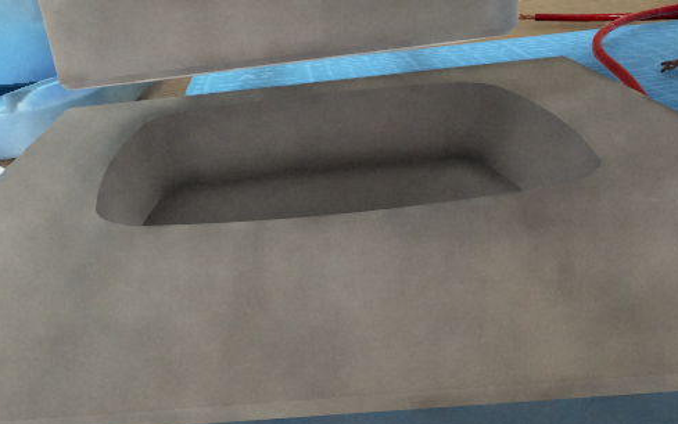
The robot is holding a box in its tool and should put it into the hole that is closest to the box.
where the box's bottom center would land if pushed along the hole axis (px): (287, 119)

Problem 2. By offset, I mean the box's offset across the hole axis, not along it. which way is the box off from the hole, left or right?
left

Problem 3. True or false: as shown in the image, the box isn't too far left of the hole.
False
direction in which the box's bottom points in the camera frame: [0.12, 0.94, 0.33]
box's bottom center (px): (282, 64)

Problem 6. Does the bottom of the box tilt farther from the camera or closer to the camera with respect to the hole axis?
closer

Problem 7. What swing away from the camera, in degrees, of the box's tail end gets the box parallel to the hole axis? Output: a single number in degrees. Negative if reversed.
-12
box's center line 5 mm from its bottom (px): (279, 36)

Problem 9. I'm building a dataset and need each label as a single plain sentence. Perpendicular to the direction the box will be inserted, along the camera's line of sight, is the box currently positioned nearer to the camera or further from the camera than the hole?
It is positioned further from the camera.
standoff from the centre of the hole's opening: 11 mm
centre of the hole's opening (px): (328, 138)

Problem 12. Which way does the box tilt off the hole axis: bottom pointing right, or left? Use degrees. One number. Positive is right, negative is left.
1
